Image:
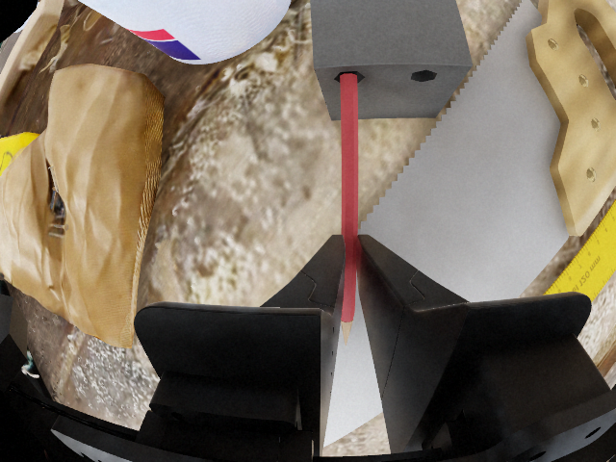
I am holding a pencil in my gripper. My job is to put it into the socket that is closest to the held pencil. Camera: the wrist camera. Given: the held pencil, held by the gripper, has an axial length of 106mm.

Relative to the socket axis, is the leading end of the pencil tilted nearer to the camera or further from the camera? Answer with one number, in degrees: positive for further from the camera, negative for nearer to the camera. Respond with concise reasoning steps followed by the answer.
If it were straight, the pencil would be seen about 64° from end-on
It's seen about 74° from end-on
Its tail end leans 74 - 64 = 10° further from the camera, so its leading end points nearer to the camera
=> -10
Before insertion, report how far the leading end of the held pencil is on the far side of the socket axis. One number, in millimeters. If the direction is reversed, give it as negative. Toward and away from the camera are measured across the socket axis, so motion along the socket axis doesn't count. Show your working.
Leading end at [348, 75], socket at [349, 77]
Gap along the axis ≈ 0.6 mm
Pushed straight in, it lands at [348, 74]
Its miss has a component of 3.9 px nearer to the camera
Scale that way ≈ 1.19 px/mm
Offset = 3.9 / 1.19 = 3.3 mm
=> -3.3
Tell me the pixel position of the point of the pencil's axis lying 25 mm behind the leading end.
[349, 144]
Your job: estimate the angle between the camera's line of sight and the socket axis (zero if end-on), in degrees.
64 degrees
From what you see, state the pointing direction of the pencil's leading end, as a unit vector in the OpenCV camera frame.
[-0.01, -0.97, -0.23]
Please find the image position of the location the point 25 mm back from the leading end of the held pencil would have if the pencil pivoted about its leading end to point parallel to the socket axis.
[353, 142]
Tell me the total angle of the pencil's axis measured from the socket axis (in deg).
11 degrees
